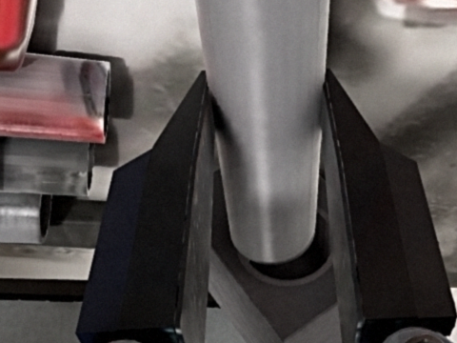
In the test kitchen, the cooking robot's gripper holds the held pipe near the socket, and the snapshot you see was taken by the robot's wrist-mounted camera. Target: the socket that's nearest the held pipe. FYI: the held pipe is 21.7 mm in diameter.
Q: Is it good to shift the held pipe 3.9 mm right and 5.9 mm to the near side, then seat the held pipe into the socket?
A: No. That move goes the wrong way. Shift the held pipe 3.9 mm right and 5.9 mm to the far side. Then push it straight in.
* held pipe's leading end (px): (272, 227)
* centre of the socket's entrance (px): (287, 239)
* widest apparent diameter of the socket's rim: 90 px
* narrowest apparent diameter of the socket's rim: 77 px
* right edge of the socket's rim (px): (332, 238)
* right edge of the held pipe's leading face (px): (315, 225)
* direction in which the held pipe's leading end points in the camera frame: [-0.03, 0.61, 0.79]
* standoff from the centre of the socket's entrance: 15.4 mm
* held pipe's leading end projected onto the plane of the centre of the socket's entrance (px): (274, 258)
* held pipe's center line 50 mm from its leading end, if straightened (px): (266, 81)
